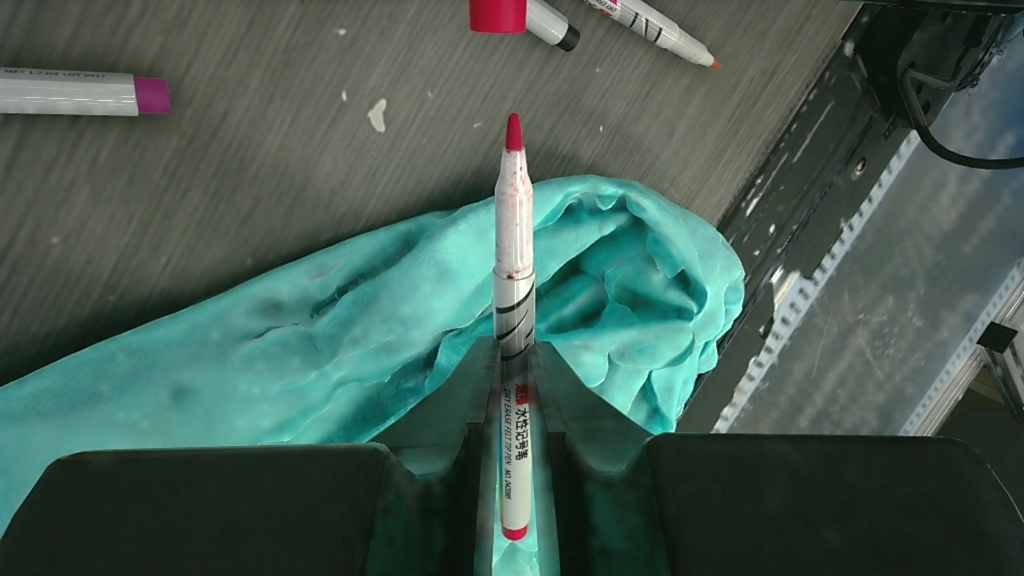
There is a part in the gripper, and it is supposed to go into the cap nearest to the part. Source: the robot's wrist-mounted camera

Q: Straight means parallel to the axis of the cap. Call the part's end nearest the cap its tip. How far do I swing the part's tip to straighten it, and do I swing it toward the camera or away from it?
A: 4°, away from the camera
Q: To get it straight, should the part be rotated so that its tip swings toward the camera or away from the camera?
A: Away from the camera
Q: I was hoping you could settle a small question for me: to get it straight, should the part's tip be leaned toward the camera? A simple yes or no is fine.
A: No
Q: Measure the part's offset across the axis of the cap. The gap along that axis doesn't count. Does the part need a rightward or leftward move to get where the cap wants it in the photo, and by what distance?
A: Leftward, 3.3 mm
